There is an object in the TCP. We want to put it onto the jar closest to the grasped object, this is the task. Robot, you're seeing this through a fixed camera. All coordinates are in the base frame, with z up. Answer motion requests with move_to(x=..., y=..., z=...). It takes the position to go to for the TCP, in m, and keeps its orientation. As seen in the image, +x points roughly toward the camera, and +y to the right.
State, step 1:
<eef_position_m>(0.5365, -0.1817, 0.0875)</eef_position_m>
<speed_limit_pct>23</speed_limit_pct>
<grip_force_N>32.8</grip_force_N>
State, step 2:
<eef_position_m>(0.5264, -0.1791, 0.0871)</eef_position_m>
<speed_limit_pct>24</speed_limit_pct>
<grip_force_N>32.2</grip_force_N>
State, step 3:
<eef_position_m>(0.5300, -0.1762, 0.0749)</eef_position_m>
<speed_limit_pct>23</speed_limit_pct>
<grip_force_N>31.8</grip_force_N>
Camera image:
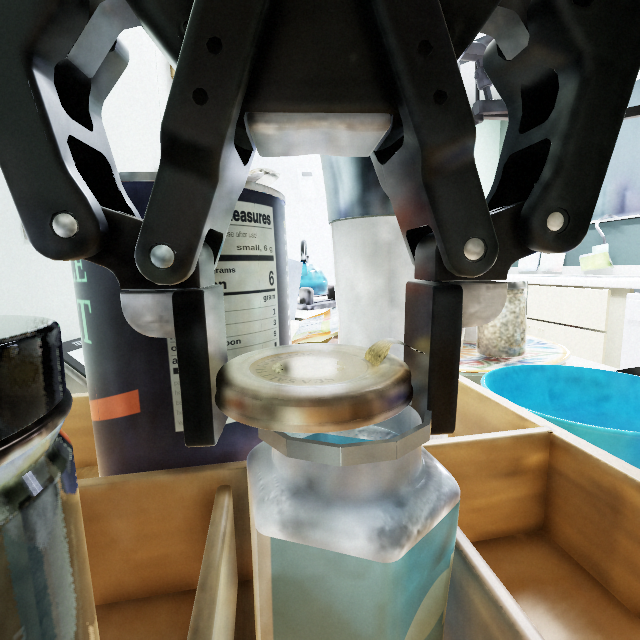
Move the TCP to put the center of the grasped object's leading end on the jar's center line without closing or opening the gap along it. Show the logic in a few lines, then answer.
Now at (0.5300, -0.1762, 0.0749)
Move by (0.0029, 0.0074, 0.0000)
x: 0.5300 + 0.0029 = 0.5329
y: -0.1762 + 0.0074 = -0.1688
z: 0.0749 + 0.0000 = 0.0749
Answer: move_to(x=0.5329, y=-0.1688, z=0.0749)
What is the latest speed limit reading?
23%
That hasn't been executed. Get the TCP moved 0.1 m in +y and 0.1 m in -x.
move_to(x=0.4300, y=-0.0762, z=0.0749)
